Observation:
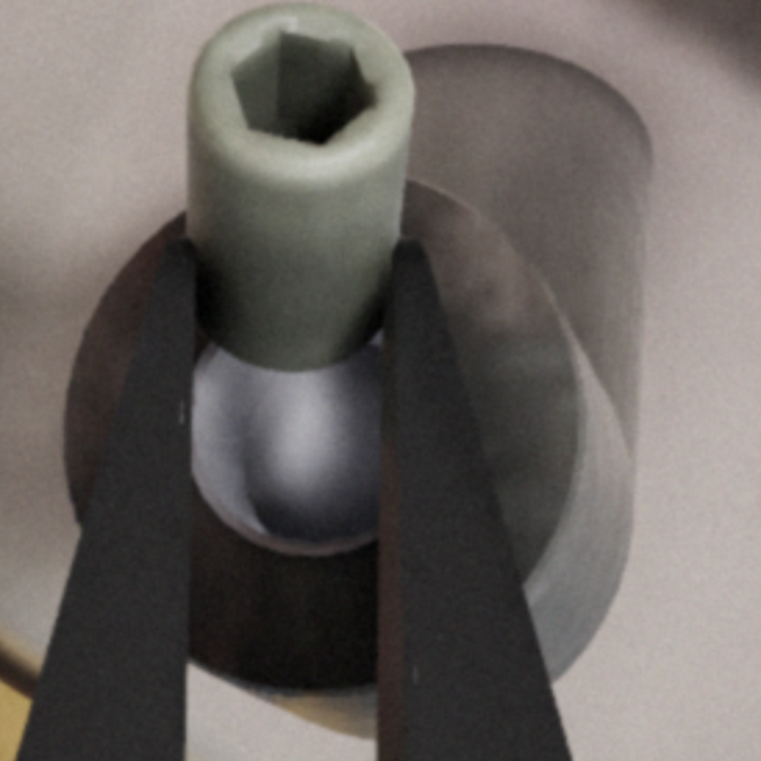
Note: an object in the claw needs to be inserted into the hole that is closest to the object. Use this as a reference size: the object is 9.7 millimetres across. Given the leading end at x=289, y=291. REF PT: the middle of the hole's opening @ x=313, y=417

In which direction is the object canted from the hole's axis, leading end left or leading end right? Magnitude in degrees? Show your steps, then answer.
Leading end at x=289, y=291
10 mm back along its center line: x=295, y=169
If it were straight, that would be at x=237, y=233
The difference has a component of 55.9 px right
At about 21.92 px/mm, that's 55.9 / 21.92 = 2.6 mm
Its back end leans asin(2.6 / 10) = 15° that way, so its leading end points left
Answer: 15° left

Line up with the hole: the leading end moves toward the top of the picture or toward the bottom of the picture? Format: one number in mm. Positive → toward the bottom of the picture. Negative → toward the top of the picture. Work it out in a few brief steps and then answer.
Leading end at x=289, y=291, hole at x=313, y=417
Gap along the axis ≈ 6.6 mm
Pushed straight in, it lands at x=319, y=324
Its miss has a component of 92.5 px toward the top of the picture
Scale that way ≈ 19.88 px/mm
Offset = 92.5 / 19.88 = 4.7 mm
Answer: 4.7

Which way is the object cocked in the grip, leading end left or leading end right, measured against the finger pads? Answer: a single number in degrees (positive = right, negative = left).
1

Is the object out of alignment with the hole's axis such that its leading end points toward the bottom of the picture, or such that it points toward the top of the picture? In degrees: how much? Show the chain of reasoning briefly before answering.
Leading end at x=289, y=291
10 mm back along its center line: x=295, y=169
If it were straight, that would be at x=237, y=233
The difference has a component of 63.9 px toward the top of the picture
At about 21.56 px/mm, that's 63.9 / 21.56 = 3.0 mm
Its back end leans asin(3.0 / 10) = 17° that way, so its leading end points toward the bottom of the picture
Answer: 17° down

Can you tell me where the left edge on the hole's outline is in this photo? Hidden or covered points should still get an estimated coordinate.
x=193, y=425

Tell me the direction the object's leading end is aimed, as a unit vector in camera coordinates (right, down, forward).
[0.02, 0.66, 0.75]
